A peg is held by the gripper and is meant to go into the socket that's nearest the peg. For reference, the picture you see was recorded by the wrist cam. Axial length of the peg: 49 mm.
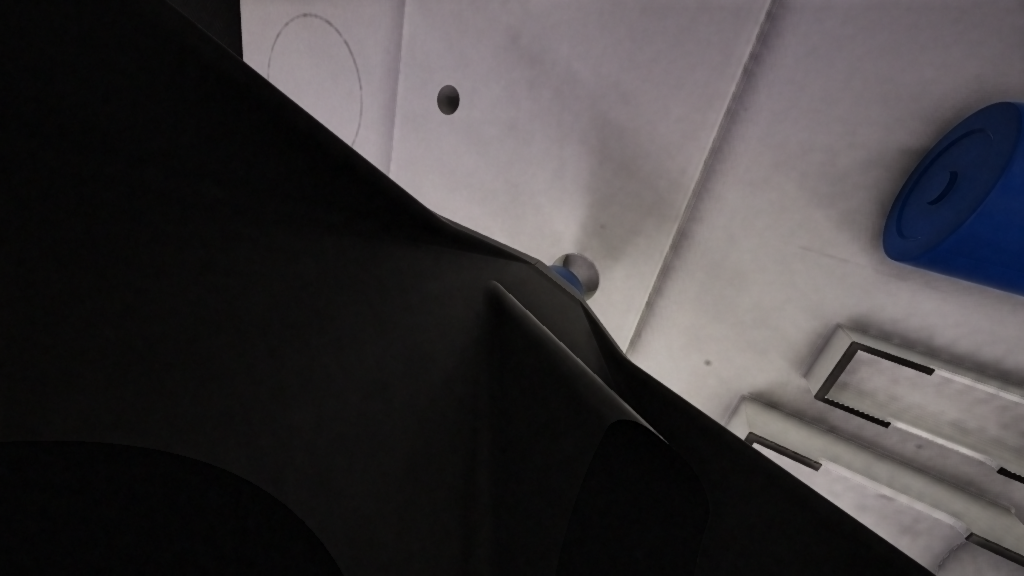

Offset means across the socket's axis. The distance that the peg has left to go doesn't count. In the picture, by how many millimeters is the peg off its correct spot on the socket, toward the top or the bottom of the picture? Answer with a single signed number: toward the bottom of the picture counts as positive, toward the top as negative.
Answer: -2.1 mm
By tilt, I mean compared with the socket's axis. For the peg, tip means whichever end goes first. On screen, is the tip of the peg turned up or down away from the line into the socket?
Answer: down
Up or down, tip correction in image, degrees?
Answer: Up 5°
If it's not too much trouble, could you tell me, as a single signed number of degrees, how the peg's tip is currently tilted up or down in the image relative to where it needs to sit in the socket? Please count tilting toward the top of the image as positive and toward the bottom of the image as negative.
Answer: -5°
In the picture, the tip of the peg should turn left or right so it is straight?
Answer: right
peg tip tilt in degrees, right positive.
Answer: -6
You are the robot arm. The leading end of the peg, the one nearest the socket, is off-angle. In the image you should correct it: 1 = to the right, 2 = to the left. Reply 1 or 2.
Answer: 1
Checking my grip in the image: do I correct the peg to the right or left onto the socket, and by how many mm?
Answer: Left, 2.5 mm
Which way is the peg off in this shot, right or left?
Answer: It's off to the right.
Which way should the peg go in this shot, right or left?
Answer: It should go left.
